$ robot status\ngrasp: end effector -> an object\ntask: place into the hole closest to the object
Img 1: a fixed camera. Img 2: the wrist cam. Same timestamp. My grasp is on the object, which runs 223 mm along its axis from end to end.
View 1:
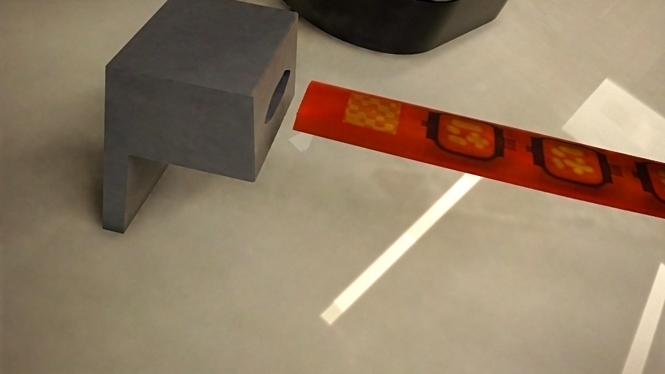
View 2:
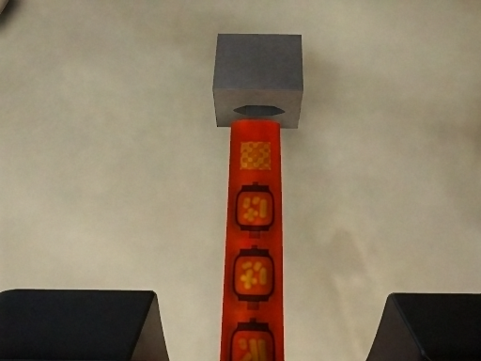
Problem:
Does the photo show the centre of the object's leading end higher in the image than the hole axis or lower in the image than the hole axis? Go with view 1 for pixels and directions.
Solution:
Lower

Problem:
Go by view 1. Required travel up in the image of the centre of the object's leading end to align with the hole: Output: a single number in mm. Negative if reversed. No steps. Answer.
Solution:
1

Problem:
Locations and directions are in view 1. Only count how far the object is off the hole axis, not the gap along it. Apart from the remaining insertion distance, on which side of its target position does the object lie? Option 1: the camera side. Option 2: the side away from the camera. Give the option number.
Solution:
1

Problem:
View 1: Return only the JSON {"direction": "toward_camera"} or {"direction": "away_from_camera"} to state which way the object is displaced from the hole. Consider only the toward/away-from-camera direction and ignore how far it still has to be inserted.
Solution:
{"direction": "toward_camera"}

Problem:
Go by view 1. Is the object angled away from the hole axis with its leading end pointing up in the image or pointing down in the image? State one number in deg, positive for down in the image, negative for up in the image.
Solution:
-2

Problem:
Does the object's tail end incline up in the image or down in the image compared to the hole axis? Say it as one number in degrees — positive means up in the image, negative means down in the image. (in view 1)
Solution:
-2

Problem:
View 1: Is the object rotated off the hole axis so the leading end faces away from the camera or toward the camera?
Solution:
Toward

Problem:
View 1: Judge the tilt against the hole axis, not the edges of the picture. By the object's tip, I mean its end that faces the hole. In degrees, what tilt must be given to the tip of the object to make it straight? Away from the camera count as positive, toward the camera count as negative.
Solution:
+2°
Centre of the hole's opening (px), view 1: [278, 94]
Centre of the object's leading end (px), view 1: [302, 102]
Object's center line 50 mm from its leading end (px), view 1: [488, 147]
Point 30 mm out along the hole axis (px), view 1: [388, 117]
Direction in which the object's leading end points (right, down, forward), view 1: [-0.97, -0.24, 0.03]
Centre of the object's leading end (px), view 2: [255, 122]
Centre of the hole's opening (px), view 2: [259, 110]
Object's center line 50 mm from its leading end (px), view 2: [254, 225]
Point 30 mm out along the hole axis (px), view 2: [257, 165]
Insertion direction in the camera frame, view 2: [0.04, -0.87, 0.50]
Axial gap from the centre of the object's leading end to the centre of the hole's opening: 7 mm
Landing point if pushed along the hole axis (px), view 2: [255, 110]
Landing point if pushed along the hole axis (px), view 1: [276, 97]

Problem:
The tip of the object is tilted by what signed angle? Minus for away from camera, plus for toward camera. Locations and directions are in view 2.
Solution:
+3°

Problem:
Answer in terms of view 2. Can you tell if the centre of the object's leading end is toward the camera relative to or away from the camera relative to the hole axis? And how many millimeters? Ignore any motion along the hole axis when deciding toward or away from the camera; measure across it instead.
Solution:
0 mm

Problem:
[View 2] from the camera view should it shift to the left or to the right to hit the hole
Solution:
to the right

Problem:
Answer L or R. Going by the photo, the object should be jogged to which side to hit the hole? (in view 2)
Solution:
R
